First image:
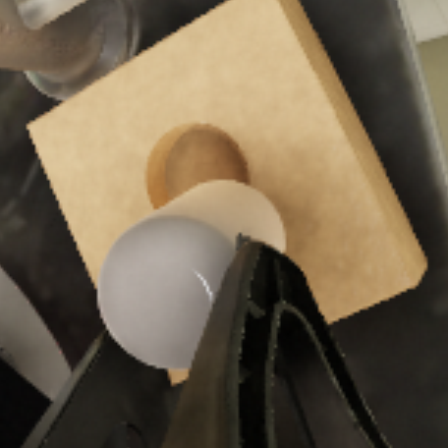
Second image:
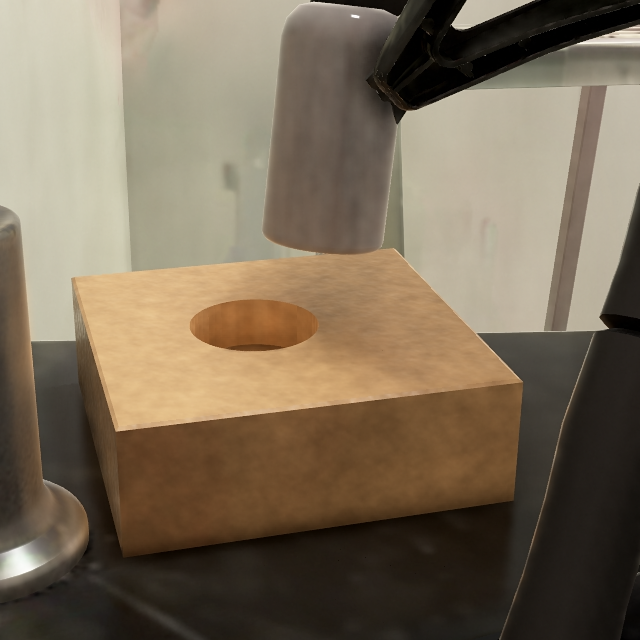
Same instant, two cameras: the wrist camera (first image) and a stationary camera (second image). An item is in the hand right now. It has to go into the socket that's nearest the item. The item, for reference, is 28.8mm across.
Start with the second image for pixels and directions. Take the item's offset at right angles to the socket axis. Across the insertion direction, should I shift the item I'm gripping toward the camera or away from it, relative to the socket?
I should shift it toward the camera.
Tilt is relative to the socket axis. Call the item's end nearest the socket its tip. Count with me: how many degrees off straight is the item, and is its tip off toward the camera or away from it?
9 degrees, toward the camera.
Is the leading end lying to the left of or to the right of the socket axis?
Right
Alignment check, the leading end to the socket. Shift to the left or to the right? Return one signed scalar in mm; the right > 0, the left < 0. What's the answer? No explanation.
-15.7
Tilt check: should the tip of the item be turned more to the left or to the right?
right
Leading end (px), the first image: (225, 238)
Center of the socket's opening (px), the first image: (195, 179)
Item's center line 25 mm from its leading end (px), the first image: (202, 263)
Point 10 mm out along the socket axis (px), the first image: (180, 181)
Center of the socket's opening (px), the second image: (254, 324)
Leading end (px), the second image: (321, 242)
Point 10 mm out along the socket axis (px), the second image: (253, 284)
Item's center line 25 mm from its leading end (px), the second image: (333, 137)
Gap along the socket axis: 15.9 mm
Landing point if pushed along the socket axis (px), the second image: (320, 304)
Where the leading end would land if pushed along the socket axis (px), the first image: (248, 230)
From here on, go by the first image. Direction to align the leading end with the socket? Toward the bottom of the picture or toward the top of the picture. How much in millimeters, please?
16.4 mm up
